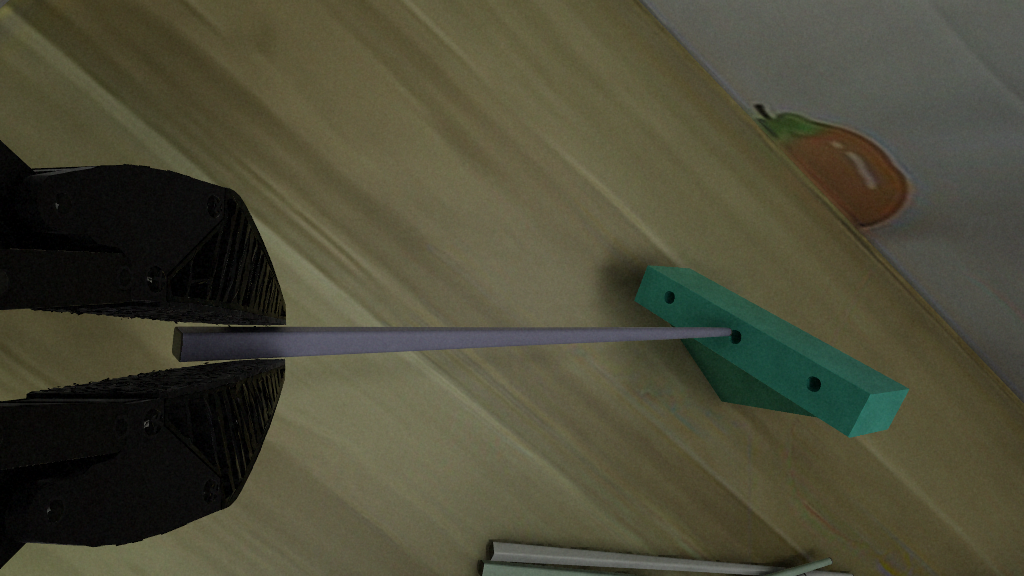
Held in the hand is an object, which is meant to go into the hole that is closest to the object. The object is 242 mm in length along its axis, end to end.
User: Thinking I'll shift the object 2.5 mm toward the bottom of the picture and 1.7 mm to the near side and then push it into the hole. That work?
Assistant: Yes. It's already straight, so go ahead.
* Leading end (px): (728, 331)
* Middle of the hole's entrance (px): (735, 337)
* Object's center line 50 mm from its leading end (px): (661, 333)
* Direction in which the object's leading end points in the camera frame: [0.76, 0.03, 0.64]
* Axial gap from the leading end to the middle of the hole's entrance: 2.3 mm
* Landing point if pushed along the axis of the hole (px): (731, 331)
